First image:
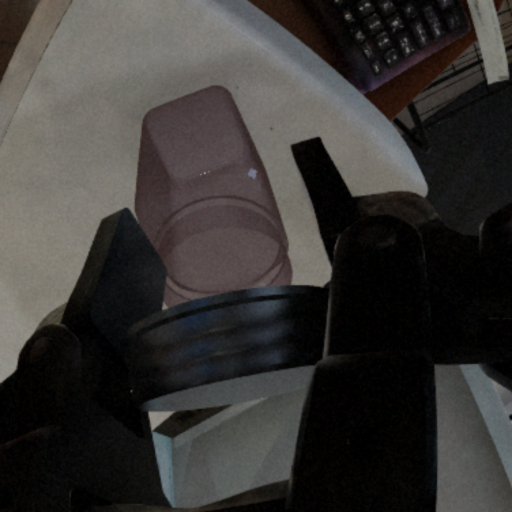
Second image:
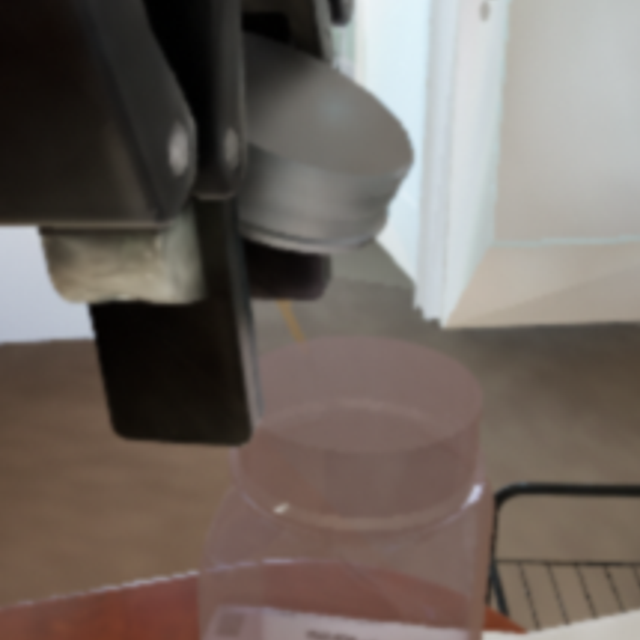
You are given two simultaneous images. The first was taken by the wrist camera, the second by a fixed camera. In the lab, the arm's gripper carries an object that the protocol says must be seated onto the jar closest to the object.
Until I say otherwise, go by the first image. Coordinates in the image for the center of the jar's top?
[226, 283]

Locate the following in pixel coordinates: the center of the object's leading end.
[234, 330]

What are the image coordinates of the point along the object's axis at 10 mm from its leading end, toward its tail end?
[244, 382]

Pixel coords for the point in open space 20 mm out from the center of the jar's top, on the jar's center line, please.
[234, 339]

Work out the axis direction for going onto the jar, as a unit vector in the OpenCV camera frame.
[-0.13, -0.74, 0.66]

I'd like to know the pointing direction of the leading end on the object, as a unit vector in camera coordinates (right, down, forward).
[-0.19, -0.94, 0.27]

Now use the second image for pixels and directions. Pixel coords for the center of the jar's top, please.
[357, 386]

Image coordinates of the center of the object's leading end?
[251, 163]

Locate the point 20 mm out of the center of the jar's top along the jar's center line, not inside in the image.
[359, 265]

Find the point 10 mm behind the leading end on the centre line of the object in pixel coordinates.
[276, 105]

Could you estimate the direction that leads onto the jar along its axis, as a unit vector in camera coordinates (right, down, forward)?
[0.04, 0.92, 0.39]

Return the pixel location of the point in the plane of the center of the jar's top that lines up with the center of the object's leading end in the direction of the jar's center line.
[257, 357]

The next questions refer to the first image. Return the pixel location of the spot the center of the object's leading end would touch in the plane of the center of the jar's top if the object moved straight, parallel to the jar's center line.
[220, 227]

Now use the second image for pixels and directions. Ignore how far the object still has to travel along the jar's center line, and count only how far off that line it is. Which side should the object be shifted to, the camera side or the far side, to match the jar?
The camera side, 10.0 mm.

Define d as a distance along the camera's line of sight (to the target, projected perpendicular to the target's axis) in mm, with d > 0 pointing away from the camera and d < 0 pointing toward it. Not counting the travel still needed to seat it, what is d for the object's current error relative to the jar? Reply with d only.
10.0

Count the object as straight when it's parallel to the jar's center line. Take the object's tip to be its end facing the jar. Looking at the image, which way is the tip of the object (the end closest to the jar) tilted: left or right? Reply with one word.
left

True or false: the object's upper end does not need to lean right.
true

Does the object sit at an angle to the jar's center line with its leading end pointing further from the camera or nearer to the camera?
further

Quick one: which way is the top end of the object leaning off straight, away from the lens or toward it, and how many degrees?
Toward the lens, 11°
